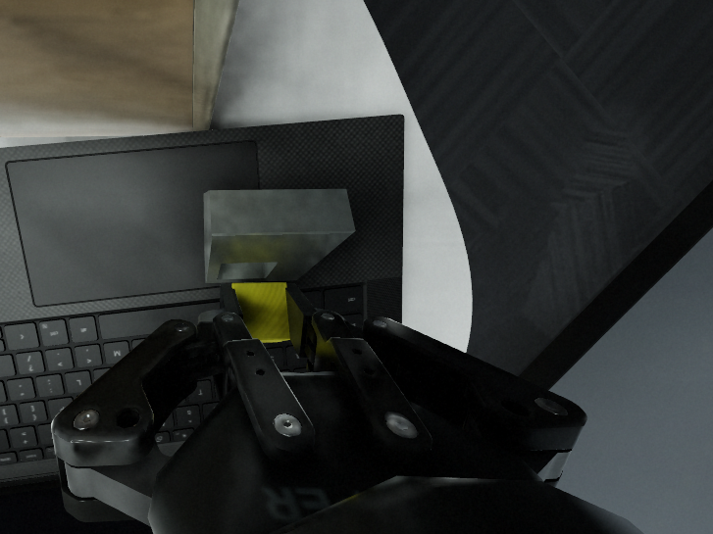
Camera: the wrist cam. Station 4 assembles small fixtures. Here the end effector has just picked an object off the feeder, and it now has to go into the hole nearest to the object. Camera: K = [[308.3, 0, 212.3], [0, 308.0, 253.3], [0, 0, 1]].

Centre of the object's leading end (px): (254, 288)
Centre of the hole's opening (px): (245, 271)
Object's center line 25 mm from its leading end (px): (257, 333)
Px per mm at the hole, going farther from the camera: 0.5
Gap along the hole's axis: 0.88 cm
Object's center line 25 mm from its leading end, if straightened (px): (258, 333)

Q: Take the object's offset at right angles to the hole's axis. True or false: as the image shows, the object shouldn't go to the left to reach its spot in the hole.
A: False

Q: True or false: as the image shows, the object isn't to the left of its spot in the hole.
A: True

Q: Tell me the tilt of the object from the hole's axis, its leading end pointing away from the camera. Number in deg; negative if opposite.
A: -1

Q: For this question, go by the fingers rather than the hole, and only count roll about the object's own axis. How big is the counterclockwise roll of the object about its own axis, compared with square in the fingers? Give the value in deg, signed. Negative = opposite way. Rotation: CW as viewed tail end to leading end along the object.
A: 0

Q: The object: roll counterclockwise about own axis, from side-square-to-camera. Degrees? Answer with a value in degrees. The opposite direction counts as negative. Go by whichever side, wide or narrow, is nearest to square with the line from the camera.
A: -11

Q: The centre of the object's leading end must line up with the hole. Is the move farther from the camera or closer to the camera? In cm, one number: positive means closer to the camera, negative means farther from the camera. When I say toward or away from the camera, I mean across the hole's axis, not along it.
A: +0.51

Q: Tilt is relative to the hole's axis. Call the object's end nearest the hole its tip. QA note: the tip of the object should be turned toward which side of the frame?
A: Left

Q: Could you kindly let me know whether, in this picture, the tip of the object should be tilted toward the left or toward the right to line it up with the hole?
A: The tip should be tilted toward the left.
